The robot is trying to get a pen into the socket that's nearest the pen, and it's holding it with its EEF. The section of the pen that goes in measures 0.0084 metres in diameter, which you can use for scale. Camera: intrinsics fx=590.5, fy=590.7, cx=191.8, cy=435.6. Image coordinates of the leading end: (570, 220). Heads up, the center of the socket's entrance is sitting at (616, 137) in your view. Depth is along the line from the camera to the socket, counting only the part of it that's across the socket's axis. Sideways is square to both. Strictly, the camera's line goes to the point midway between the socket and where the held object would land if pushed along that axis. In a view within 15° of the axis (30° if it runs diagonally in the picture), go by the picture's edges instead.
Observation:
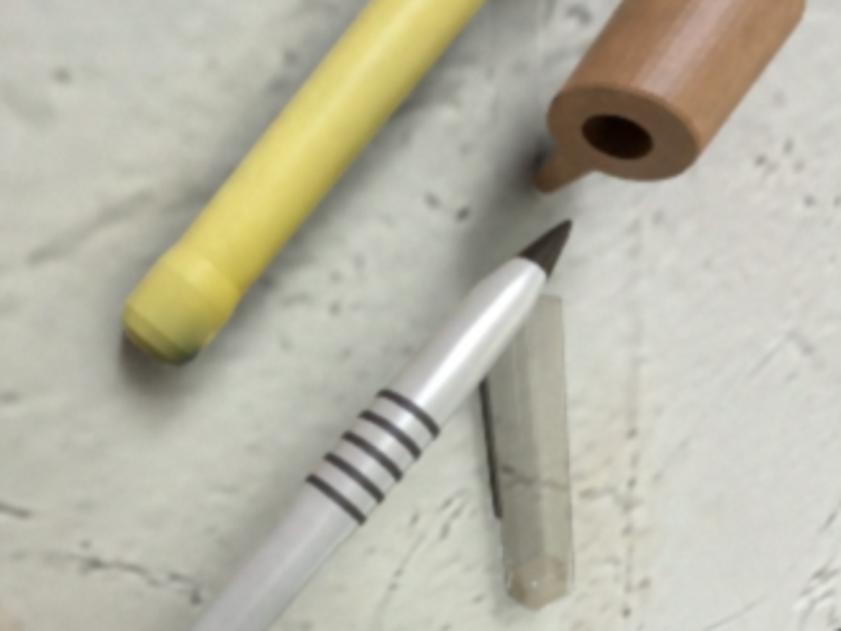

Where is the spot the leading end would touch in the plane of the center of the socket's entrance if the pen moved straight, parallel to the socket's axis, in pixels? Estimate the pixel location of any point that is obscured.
(626, 143)

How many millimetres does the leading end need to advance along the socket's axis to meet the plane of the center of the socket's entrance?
12.4 mm

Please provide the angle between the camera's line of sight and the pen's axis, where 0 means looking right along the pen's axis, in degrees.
56°

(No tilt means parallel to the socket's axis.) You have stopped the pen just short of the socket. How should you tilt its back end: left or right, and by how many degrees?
Right, 4°

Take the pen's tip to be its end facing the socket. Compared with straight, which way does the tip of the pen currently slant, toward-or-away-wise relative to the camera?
Away from the camera

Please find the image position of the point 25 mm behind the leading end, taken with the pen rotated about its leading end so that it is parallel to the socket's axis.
(465, 366)

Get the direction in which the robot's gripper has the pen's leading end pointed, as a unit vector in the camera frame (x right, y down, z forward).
[0.65, -0.76, 0.00]

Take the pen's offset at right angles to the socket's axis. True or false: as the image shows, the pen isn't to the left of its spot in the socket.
True
